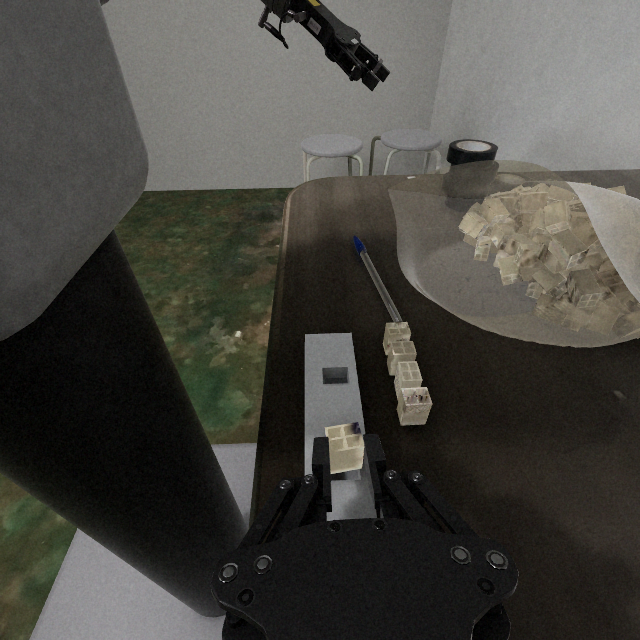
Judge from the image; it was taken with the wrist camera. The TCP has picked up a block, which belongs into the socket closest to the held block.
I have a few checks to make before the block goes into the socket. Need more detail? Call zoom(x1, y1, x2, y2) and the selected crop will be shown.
zoom(290, 430, 390, 530)
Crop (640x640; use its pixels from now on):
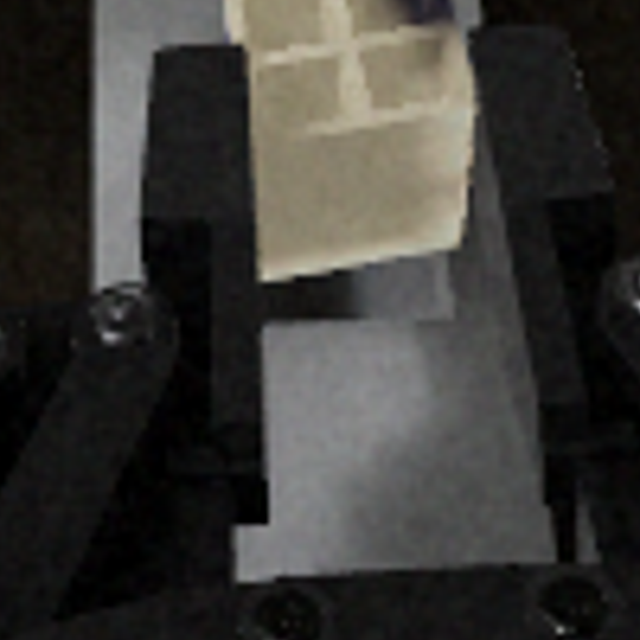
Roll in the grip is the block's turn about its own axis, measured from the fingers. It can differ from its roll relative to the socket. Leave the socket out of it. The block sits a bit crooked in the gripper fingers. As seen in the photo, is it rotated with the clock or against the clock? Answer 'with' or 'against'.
against
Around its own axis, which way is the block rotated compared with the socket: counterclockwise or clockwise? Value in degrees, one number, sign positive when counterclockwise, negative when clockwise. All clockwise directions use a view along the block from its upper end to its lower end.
8
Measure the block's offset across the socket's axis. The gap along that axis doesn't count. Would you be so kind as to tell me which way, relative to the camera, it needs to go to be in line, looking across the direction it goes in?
Toward the camera
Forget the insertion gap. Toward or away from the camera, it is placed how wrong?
Too far away from the camera
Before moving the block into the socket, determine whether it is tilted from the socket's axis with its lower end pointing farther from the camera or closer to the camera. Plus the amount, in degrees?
Farther, 1°
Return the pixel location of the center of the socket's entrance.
[339, 237]
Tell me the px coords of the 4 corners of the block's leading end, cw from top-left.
[226, 127], [422, 92], [462, 245], [256, 283]
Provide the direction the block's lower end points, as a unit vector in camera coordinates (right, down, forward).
[0.03, 0.73, 0.69]
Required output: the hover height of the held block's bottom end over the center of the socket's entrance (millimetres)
6.4 mm
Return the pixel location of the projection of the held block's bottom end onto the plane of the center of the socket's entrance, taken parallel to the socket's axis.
[339, 220]
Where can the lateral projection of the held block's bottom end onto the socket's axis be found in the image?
[342, 203]
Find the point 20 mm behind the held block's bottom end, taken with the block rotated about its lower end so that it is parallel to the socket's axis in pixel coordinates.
[350, 65]
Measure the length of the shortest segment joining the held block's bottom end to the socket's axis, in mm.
1.6 mm
